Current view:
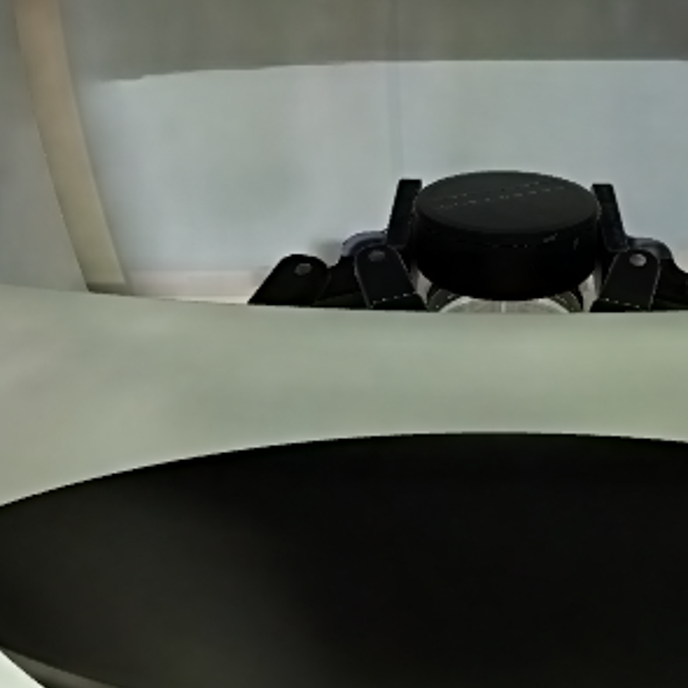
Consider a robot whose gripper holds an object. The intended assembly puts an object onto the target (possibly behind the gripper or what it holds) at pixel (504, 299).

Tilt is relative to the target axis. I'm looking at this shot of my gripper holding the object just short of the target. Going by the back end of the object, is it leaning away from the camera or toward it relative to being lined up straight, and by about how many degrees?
Away from the camera, 9°

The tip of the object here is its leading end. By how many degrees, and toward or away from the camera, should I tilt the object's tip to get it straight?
9 degrees, away from the camera.

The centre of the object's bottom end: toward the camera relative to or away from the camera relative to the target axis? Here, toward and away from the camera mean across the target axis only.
away

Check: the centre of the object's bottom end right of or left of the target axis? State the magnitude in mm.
0 mm

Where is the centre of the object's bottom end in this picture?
(505, 257)

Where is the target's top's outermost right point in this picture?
(588, 300)

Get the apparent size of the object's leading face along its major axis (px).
181 px

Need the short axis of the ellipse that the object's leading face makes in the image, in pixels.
78 px

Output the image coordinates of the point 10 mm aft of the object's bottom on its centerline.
(506, 227)

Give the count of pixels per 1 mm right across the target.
3.5

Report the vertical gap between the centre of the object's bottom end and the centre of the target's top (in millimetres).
5 mm

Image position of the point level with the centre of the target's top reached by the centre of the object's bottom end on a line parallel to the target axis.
(505, 272)

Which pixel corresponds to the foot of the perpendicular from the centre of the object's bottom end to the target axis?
(504, 284)

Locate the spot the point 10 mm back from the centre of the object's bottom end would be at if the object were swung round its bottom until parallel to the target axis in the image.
(506, 229)

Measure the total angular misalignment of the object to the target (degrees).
9°
